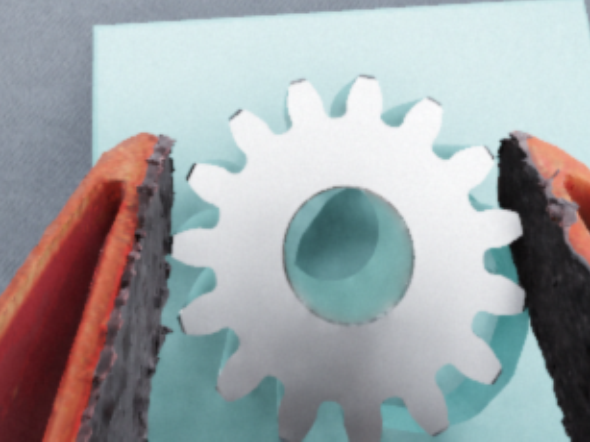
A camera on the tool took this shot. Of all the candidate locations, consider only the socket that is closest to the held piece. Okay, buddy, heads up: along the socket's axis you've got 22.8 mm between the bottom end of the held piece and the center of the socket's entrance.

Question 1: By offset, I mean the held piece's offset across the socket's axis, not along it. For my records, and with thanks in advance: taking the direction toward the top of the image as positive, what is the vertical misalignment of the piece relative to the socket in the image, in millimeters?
+12.2 mm
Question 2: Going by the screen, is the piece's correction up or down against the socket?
The correction is down on the screen.
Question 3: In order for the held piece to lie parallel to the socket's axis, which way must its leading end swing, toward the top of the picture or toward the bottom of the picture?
Down
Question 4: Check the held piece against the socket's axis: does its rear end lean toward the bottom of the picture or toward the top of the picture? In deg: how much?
Down, 4 deg
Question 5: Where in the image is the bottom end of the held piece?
(329, 228)
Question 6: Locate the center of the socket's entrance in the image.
(409, 295)
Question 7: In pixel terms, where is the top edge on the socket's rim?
(401, 170)
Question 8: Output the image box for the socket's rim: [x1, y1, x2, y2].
[291, 172, 528, 431]
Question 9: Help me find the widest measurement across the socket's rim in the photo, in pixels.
262 px
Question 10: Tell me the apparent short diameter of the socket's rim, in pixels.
235 px
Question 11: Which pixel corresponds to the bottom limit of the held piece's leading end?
(333, 381)
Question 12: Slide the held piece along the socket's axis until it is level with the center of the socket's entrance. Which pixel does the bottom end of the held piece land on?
(316, 223)
